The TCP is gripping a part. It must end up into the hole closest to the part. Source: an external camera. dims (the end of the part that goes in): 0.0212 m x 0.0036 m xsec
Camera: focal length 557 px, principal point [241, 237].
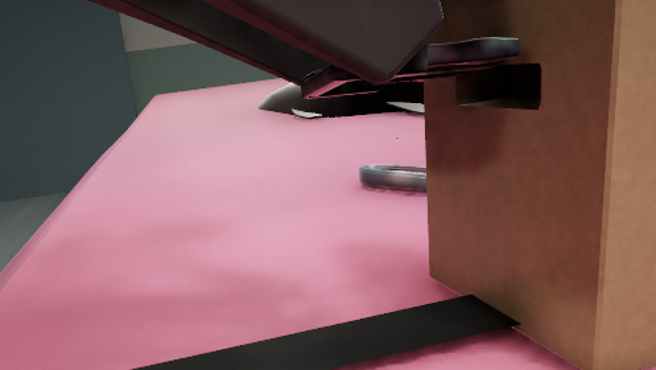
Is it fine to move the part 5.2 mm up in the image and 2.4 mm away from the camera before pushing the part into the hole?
No. That move goes the wrong way. Tilt the part's back end 3° down in the image and 2° towards the camera, pivoting on its leading end. Roll it 9° clockwise, as seen from its back end. Shift the part 5.2 mm down in the image and 2.4 mm away from the camera. Then guide it straight in.
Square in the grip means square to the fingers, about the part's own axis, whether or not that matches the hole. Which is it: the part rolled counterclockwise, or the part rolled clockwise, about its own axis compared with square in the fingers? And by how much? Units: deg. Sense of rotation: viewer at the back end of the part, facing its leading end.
2° counterclockwise
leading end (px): [499, 57]
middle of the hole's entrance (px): [493, 86]
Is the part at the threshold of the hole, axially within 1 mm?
yes
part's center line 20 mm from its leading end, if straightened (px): [400, 71]
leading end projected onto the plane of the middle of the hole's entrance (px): [500, 57]
